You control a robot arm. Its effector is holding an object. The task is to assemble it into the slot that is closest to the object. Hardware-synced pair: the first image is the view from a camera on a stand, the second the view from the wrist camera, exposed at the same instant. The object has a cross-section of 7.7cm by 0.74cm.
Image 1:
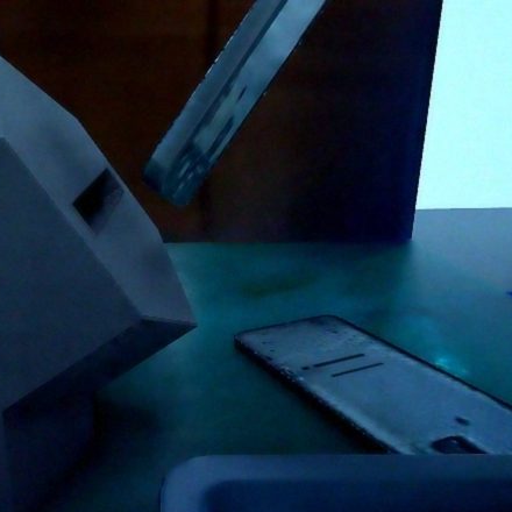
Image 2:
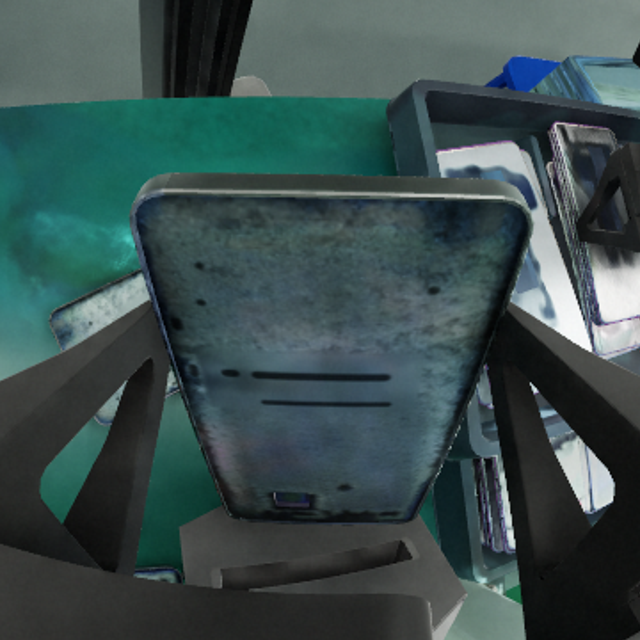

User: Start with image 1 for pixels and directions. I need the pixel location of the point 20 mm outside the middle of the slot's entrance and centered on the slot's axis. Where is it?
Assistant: [145, 165]
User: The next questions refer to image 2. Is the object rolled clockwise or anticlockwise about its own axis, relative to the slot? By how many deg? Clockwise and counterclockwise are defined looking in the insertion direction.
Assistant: Clockwise, 16°
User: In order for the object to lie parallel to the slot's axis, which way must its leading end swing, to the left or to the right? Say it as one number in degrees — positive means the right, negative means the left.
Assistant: -2
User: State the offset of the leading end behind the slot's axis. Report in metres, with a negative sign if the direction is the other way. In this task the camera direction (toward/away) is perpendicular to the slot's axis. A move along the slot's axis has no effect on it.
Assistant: 0.0135
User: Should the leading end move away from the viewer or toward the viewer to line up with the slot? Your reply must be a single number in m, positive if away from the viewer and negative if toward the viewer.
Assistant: -0.0135
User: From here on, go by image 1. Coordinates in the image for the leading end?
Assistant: [163, 197]
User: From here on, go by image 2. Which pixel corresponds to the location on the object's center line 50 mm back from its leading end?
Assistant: [323, 468]
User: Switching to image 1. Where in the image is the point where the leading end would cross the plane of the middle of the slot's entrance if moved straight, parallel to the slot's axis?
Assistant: [122, 226]
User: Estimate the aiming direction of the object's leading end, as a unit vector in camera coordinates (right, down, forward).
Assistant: [-0.57, 0.81, 0.12]
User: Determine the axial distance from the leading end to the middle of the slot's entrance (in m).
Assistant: 0.0189 m
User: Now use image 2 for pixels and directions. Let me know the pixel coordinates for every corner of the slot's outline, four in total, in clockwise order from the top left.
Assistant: [218, 568], [402, 539], [413, 558], [222, 592]
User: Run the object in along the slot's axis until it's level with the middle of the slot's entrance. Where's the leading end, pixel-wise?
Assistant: [317, 543]
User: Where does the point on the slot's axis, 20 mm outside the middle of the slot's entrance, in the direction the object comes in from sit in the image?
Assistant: [322, 540]
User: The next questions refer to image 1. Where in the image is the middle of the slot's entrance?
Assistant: [102, 196]
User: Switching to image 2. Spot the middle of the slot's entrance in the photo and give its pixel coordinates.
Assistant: [318, 567]
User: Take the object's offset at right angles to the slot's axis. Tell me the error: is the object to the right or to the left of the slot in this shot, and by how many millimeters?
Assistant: To the left, 1.6 millimeters
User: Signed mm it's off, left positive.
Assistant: 1.6 mm
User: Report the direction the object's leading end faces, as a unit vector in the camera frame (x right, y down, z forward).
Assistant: [-0.01, 0.81, 0.59]
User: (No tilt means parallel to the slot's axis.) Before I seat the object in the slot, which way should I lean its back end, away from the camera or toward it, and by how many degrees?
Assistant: Away from the camera, by 21 degrees.
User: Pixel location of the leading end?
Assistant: [321, 517]
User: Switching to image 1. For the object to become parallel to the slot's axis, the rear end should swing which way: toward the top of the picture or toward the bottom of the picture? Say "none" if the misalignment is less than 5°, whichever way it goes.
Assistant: Down
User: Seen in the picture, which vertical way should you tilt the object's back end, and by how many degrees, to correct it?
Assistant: Down, 20°
